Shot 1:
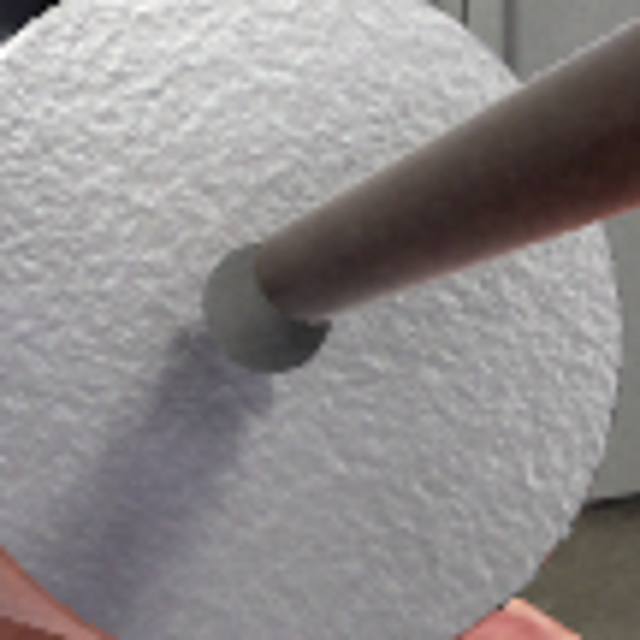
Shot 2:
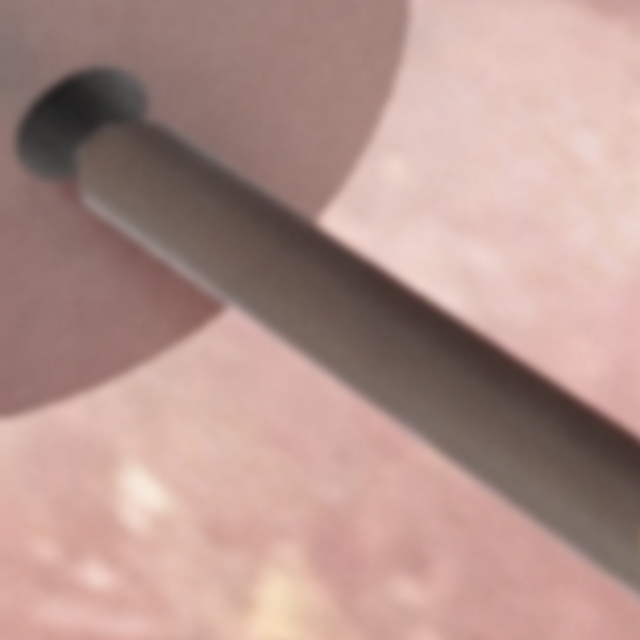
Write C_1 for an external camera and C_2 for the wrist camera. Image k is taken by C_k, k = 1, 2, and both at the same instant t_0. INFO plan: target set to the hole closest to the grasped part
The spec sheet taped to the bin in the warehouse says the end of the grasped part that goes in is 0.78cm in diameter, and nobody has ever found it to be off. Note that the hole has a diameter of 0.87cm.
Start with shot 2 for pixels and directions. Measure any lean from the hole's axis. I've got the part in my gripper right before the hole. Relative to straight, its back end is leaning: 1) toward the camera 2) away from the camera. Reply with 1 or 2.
1
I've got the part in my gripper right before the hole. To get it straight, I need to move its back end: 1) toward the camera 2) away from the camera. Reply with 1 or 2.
2
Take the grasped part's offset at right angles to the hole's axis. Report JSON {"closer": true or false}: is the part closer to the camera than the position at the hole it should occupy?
{"closer": true}
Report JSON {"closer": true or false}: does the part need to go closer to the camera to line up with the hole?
{"closer": false}
